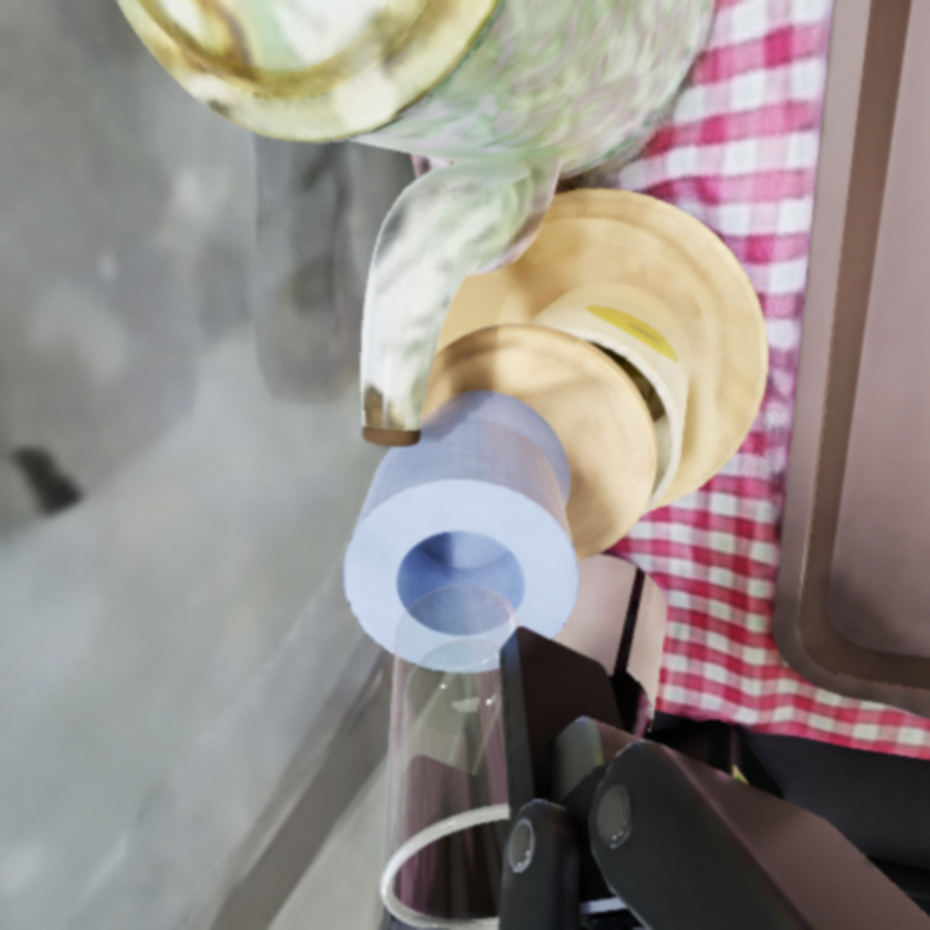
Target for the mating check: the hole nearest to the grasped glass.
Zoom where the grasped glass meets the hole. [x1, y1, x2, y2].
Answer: [170, 400, 700, 930]
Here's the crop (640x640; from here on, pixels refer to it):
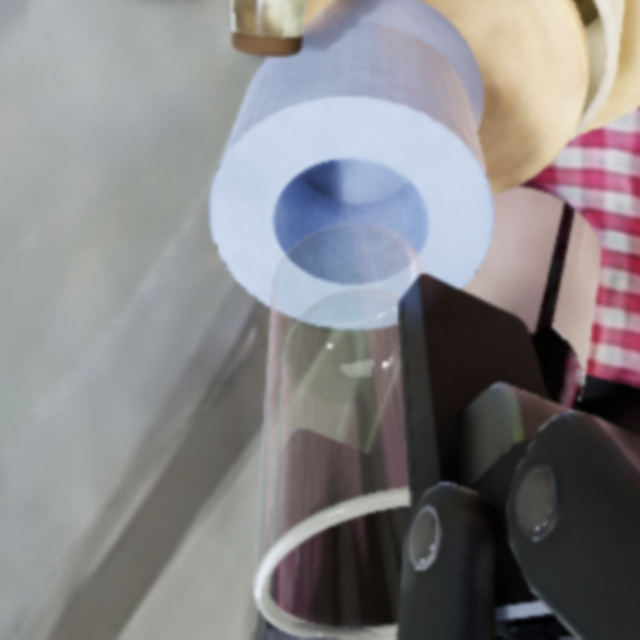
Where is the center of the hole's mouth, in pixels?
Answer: (351, 224)
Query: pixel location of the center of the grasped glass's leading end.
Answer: (346, 274)
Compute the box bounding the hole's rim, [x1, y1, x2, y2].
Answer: [273, 158, 428, 284]
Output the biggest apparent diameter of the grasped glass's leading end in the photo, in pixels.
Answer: 147
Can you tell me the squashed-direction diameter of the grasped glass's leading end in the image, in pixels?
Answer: 103
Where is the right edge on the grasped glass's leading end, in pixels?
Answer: (417, 269)
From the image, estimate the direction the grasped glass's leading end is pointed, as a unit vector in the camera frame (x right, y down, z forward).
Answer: [-0.14, -0.51, 0.85]
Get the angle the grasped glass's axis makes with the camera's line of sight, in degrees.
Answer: 47
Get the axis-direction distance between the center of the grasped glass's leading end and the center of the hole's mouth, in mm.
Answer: 20.2
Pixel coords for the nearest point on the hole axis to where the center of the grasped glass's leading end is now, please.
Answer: (347, 284)
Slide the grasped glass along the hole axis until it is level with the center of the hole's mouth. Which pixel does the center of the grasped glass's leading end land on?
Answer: (350, 215)
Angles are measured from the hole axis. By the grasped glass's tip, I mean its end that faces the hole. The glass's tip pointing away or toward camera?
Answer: toward
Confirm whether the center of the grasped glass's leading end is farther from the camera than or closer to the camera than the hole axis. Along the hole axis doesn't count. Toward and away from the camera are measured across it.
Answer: Closer
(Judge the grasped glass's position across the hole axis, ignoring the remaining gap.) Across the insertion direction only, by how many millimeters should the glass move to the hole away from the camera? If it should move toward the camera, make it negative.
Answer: +2.6 mm
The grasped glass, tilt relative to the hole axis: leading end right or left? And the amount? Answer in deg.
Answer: 10 degrees left
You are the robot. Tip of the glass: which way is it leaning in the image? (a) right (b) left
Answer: b
